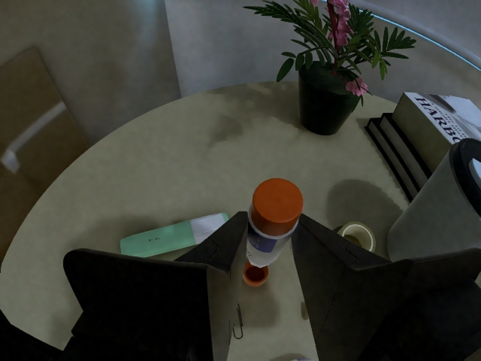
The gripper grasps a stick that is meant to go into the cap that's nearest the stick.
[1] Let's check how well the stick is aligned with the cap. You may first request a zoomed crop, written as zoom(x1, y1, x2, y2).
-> zoom(220, 190, 330, 300)
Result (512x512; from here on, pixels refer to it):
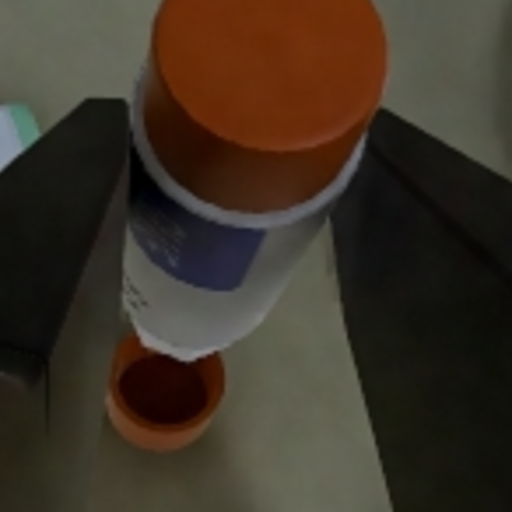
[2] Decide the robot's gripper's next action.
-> Swing the stick's upper end 4° up in the image, pivoting on its bottom. Move the stick 0.0013 m right and 0.0033 m up in the image. Then slide it straight in.
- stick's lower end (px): [186, 302]
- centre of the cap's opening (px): [167, 377]
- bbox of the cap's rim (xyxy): [116, 330, 217, 425]
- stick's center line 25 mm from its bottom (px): [204, 250]
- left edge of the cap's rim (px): [116, 377]
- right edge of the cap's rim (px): [217, 376]
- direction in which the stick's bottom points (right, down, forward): [-0.01, 0.53, 0.85]
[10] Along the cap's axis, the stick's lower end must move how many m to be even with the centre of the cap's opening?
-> Unclear when looking along the axis: about 0.0460 to 0.0680 m. A look from the side would help.
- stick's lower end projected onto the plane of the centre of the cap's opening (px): [160, 394]
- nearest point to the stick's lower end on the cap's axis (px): [194, 280]
